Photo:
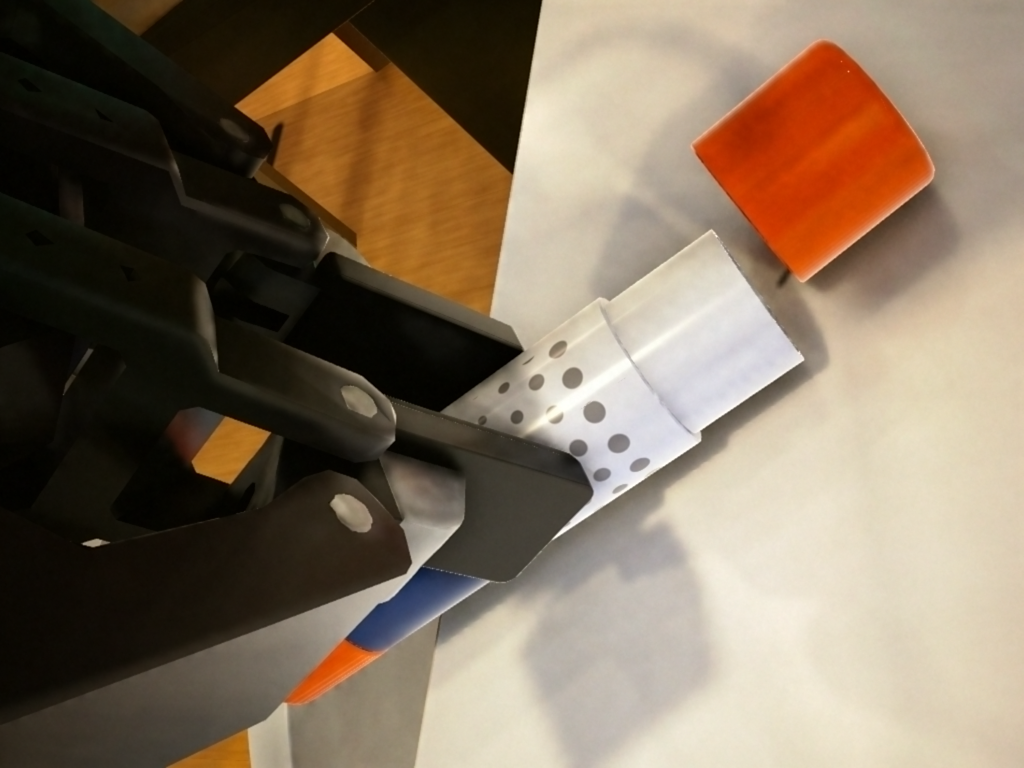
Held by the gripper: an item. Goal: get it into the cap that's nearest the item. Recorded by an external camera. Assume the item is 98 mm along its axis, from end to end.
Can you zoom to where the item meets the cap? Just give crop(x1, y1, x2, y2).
crop(530, 150, 1020, 640)
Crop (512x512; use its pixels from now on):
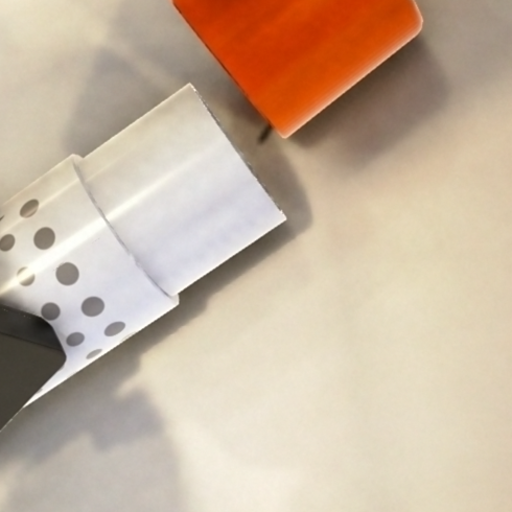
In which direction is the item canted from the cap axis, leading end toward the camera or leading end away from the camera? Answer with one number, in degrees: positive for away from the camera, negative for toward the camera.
2
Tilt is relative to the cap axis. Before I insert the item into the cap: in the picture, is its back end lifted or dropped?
Lifted
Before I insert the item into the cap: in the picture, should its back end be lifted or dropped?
Dropped
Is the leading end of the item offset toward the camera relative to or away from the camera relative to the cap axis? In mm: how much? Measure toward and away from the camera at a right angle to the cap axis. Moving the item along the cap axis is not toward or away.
Hard to tell from this view: probably between 19.0 mm toward and 3.0 mm toward. A closer look or another angle would help.
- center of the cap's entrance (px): (225, 66)
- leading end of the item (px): (238, 150)
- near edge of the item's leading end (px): (238, 154)
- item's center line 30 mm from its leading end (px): (66, 269)
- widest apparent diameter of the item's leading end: 167 px
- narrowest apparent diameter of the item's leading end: 5 px
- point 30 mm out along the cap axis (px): (67, 194)
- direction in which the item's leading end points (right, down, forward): [0.79, -0.56, -0.24]
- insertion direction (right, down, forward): [0.75, -0.61, -0.27]
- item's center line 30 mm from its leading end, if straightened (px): (74, 278)
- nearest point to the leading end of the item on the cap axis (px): (194, 92)
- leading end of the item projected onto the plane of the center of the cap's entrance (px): (270, 124)
